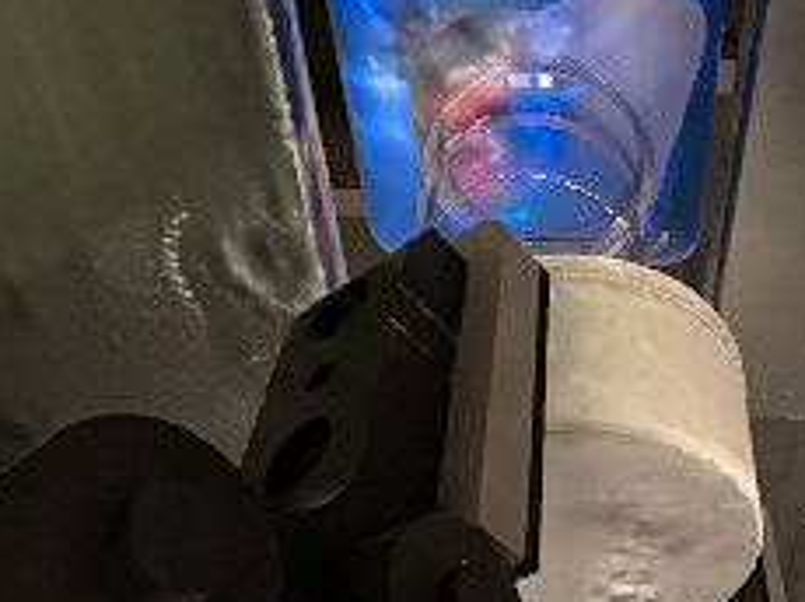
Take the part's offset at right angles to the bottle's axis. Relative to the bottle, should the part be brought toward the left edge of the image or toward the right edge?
It should be brought toward the left edge.

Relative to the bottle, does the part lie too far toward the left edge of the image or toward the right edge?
It lies too far toward the right edge.

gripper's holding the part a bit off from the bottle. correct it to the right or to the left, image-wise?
to the left

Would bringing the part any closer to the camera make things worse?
Yes
